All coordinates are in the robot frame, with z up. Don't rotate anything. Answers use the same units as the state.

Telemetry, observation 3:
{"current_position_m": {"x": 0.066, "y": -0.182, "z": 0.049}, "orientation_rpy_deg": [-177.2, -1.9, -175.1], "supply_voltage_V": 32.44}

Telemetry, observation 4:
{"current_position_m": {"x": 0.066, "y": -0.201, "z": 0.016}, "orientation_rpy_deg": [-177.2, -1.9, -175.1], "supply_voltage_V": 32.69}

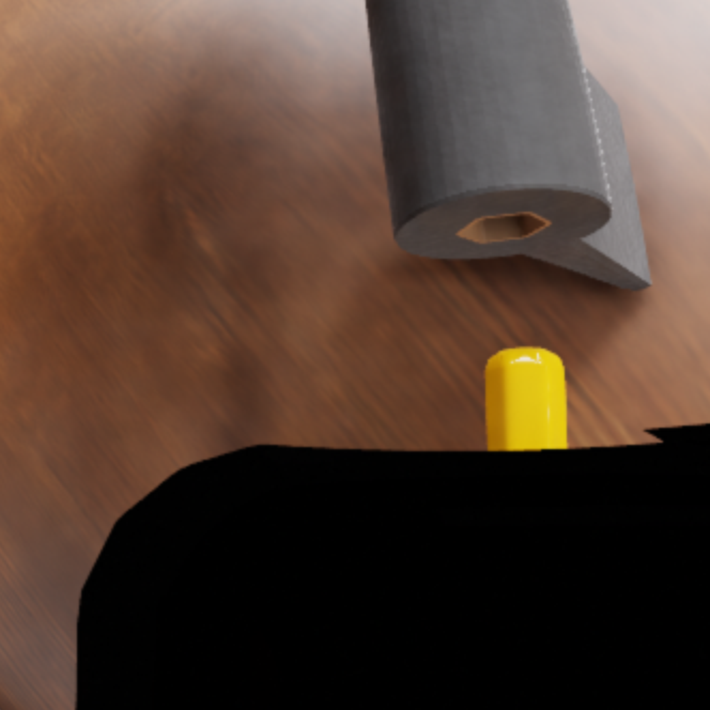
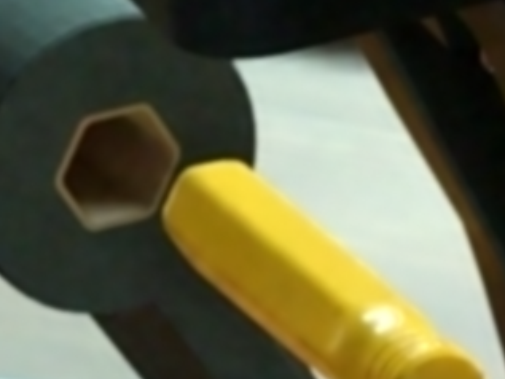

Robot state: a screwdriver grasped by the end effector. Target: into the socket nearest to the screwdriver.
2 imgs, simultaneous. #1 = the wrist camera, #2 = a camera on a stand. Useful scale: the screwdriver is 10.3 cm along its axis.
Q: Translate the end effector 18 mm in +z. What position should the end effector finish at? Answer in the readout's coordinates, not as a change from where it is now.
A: {"x": 0.066, "y": -0.201, "z": 0.034}
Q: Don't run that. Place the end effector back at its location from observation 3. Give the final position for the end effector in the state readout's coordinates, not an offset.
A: {"x": 0.066, "y": -0.182, "z": 0.049}
